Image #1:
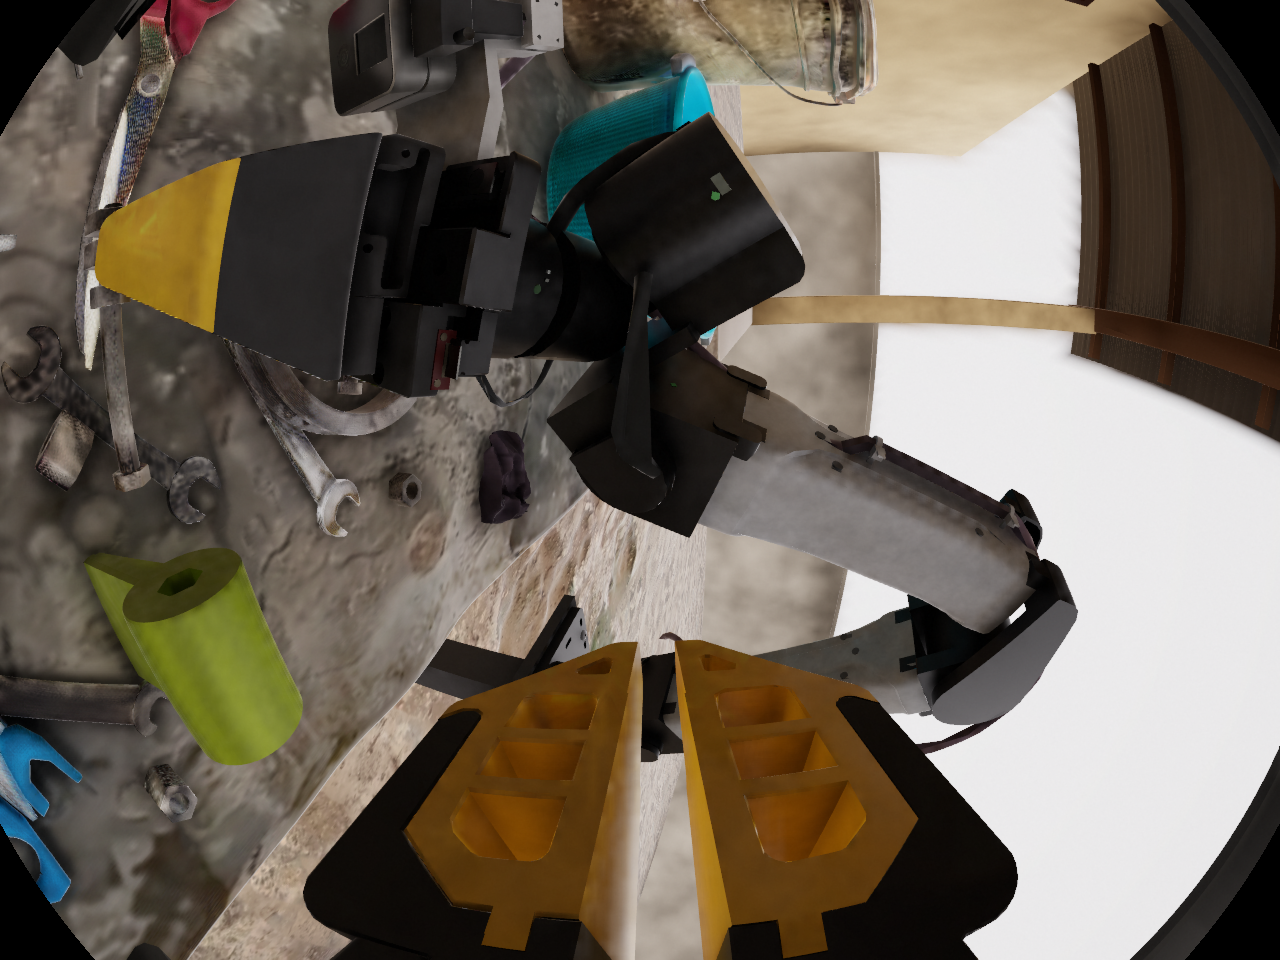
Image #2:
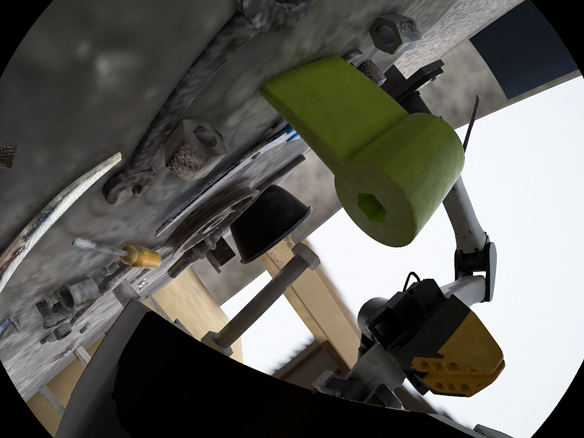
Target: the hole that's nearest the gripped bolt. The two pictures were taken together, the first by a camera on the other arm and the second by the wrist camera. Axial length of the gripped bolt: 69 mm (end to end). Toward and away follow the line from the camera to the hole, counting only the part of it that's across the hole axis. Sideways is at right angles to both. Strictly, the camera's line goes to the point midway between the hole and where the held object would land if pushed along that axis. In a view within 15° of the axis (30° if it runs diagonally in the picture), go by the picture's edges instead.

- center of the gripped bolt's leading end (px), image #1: [133, 483]
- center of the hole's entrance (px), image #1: [179, 581]
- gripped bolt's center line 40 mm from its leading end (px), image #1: [111, 324]
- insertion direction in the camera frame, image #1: [0.02, 0.93, 0.36]
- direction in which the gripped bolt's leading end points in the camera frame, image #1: [-0.10, 0.93, 0.36]
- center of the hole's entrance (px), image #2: [371, 207]
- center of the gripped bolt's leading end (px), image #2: [309, 252]
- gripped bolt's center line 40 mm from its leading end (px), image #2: [229, 333]
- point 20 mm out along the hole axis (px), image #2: [335, 241]
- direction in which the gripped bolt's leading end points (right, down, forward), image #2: [0.68, -0.68, 0.27]
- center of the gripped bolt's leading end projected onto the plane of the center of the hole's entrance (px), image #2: [363, 204]
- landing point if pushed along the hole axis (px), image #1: [169, 584]
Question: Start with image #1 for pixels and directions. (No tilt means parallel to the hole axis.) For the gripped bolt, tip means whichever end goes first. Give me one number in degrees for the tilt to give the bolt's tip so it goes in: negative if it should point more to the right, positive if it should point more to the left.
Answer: -4°
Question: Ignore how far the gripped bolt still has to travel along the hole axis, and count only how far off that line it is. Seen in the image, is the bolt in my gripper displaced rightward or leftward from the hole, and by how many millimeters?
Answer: Leftward, 3.5 mm
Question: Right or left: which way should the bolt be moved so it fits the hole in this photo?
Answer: right
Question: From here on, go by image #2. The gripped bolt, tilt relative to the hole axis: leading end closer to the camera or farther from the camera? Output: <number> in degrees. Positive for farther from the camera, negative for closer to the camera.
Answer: 0
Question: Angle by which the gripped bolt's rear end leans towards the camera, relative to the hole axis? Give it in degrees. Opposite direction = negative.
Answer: 0
